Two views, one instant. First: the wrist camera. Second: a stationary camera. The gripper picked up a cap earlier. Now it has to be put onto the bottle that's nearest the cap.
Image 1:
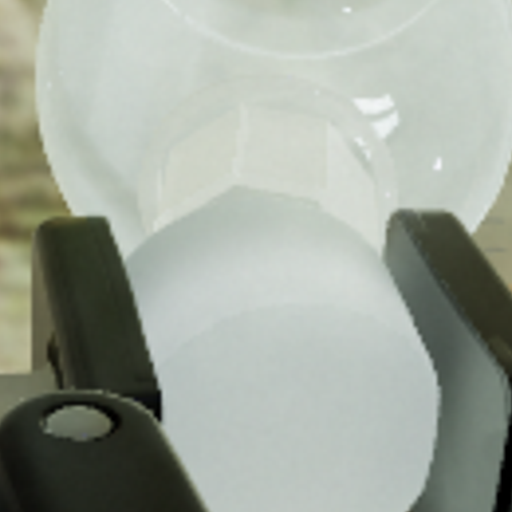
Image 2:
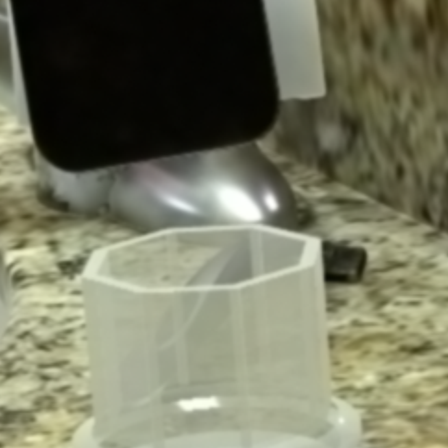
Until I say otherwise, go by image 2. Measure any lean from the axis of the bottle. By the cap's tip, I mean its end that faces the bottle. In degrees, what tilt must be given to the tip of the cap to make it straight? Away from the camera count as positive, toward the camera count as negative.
+13.9°
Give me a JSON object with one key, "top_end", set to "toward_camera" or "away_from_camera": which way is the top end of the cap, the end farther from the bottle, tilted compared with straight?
{"top_end": "away_from_camera"}
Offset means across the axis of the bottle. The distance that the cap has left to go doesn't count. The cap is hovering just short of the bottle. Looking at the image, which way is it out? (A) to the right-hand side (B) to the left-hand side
B
